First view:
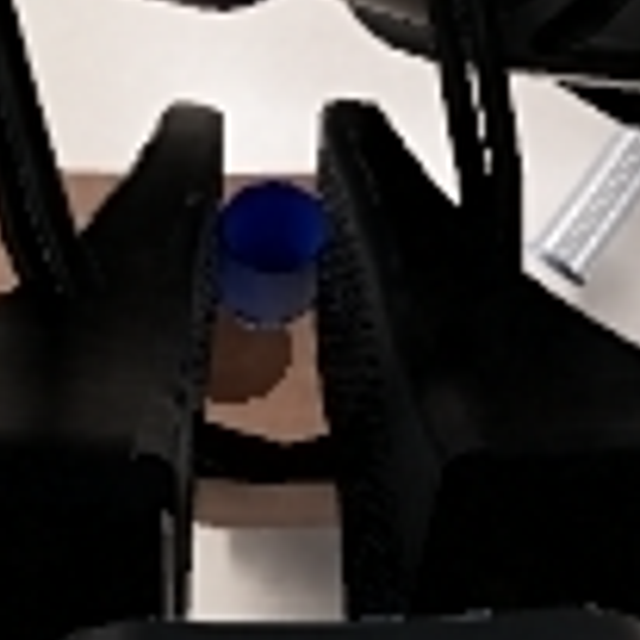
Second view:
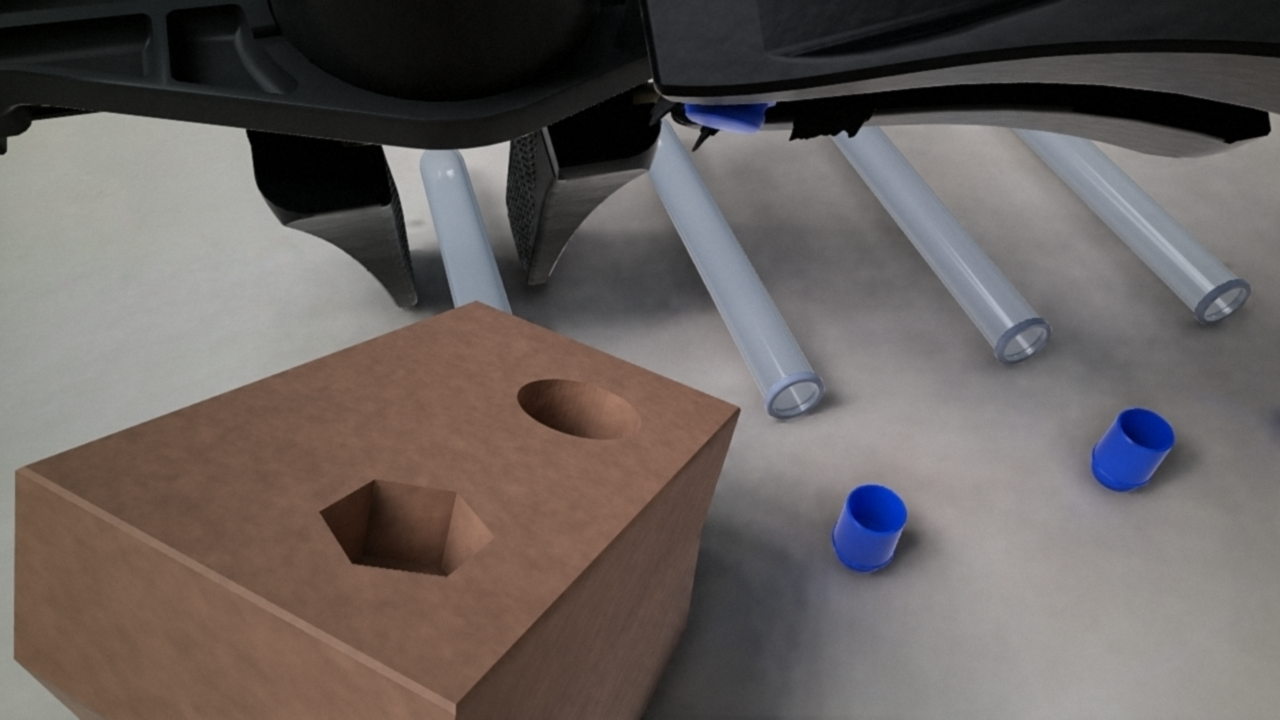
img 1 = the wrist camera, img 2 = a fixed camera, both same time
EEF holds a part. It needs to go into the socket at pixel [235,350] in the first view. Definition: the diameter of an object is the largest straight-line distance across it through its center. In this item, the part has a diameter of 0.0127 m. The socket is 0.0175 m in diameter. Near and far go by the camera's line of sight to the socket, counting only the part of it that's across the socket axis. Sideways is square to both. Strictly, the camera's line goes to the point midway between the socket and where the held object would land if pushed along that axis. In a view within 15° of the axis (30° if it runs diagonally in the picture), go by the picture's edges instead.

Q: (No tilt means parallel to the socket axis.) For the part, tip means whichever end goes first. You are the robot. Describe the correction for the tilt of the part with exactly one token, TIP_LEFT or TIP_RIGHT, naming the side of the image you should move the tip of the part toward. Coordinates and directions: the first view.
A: TIP_RIGHT
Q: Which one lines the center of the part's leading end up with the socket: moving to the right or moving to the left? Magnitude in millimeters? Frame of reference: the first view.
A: left, 7.8 mm
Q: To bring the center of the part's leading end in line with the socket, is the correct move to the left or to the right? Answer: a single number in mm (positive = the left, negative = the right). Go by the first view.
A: +7.8
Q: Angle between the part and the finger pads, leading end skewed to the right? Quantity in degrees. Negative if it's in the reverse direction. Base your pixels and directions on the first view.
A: -0.1
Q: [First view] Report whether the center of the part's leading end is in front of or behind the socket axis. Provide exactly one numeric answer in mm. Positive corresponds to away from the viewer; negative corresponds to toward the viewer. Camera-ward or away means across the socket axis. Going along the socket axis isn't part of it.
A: -11.5
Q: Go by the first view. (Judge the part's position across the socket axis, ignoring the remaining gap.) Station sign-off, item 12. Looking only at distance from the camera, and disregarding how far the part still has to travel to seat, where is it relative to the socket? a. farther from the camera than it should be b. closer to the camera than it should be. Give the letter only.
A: b
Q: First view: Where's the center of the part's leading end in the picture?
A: x=267, y=292
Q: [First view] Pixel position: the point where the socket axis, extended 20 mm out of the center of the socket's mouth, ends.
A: x=204, y=308
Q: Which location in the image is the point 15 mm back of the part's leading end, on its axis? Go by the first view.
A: x=273, y=231
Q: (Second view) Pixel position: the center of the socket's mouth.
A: x=579, y=407
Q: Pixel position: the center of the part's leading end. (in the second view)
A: x=721, y=125
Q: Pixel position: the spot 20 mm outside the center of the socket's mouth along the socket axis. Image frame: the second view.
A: x=614, y=272
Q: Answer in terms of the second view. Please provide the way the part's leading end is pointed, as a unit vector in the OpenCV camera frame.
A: [-0.21, 0.97, 0.12]
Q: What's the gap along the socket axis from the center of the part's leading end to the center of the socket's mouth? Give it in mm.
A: 40.5 mm
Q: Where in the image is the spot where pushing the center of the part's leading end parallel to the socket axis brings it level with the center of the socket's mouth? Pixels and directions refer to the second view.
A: x=645, y=393
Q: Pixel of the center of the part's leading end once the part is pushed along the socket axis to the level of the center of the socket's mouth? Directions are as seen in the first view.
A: x=317, y=381
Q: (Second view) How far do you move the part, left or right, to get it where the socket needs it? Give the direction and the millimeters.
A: 8.6 mm left
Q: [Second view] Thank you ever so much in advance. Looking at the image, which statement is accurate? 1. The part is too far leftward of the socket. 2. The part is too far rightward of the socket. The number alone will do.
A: 2
